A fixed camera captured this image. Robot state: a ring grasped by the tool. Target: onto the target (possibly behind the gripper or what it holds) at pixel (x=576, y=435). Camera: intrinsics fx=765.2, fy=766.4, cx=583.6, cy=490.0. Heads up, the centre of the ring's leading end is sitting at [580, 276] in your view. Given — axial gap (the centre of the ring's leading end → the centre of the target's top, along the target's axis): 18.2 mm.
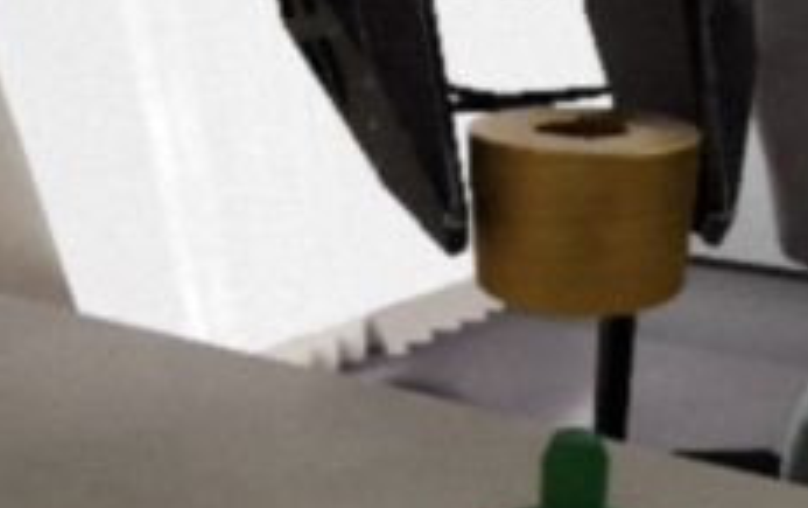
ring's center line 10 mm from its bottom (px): [582, 192]
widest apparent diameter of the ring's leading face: 211 px
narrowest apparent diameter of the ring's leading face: 76 px
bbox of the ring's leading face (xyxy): [474, 242, 685, 318]
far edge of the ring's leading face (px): [581, 242]
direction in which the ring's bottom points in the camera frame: [-0.03, 0.81, 0.58]
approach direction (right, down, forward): [-0.05, 0.88, 0.47]
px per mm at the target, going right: 7.9
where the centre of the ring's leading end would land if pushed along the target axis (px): [573, 413]
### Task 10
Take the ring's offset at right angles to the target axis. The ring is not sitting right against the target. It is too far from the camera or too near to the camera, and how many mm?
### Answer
Too far from the camera, by 7.3 mm.
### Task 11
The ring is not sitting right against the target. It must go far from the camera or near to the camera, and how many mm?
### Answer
Near to the camera, by 7.3 mm.
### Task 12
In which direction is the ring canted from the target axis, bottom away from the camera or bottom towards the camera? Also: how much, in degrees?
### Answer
7.5 degrees away
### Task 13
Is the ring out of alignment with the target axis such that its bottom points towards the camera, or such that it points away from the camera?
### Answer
away
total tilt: 7.6 degrees
